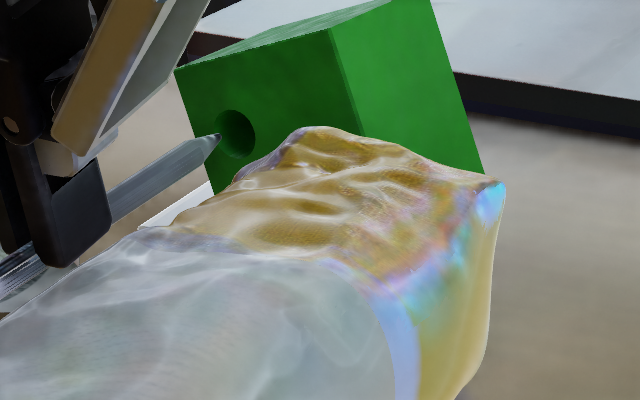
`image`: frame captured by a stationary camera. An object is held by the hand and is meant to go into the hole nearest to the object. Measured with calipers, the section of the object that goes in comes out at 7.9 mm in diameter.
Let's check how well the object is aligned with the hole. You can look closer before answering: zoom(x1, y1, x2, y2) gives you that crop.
zoom(130, 50, 280, 200)
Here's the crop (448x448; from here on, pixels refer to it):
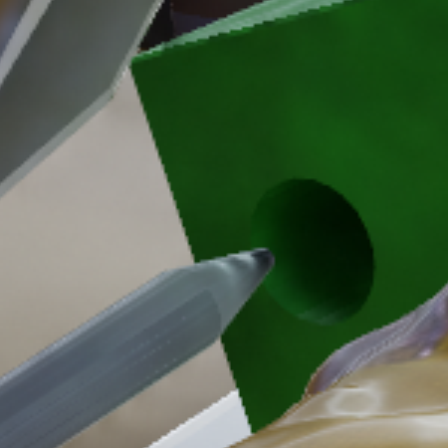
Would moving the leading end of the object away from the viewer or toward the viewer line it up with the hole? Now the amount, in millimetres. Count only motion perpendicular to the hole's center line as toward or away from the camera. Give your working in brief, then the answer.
Leading end at (265, 257), hole at (311, 251)
Gap along the axis ≈ 7.3 mm
Pushed straight in, it lands at (314, 234)
Its miss has a component of 9.6 px toward the viewer
Scale that way ≈ 8.52 px/mm
Offset = 9.6 / 8.52 = 1.1 mm
So: Away, 1.1 mm
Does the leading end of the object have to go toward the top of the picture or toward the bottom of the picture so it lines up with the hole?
Down
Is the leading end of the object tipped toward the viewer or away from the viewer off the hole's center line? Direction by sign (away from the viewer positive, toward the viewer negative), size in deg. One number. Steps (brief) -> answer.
Leading end at (265, 257)
30 mm back along its center line: (59, 395)
If it were straight, that would be at (54, 357)
The difference has a component of 13.7 px away from the viewer
At about 8.62 px/mm, that's 13.7 / 8.62 = 1.6 mm
Its tail end leans asin(1.6 / 30) = 3° that way, so its leading end points toward the viewer
So: -3
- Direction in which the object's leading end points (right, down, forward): [0.55, -0.41, 0.73]
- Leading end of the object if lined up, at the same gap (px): (262, 274)
